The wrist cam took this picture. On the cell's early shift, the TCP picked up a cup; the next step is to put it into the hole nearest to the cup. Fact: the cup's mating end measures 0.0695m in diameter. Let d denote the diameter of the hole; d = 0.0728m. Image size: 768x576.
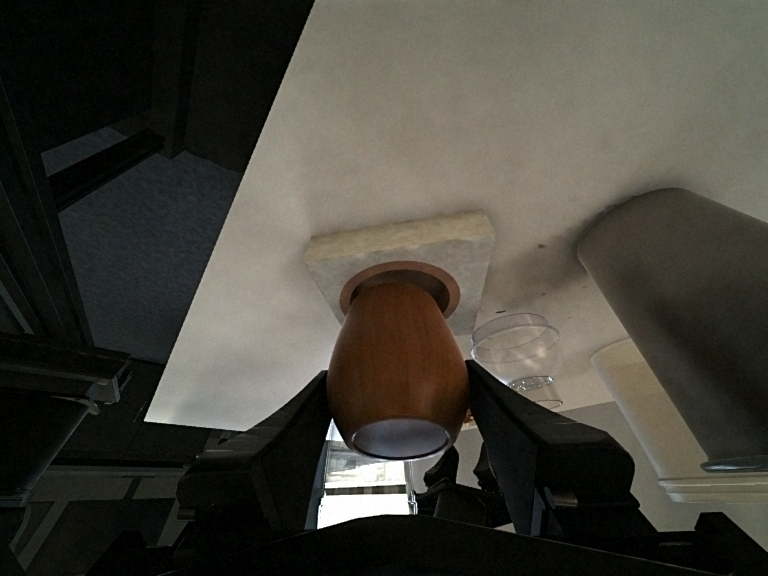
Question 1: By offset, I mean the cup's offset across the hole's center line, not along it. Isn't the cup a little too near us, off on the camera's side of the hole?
No
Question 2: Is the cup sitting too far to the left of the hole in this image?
Yes
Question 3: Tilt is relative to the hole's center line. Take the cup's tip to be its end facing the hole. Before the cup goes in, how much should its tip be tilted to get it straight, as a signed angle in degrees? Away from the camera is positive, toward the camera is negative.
-12°
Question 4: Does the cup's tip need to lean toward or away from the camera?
It needs to lean toward the camera.
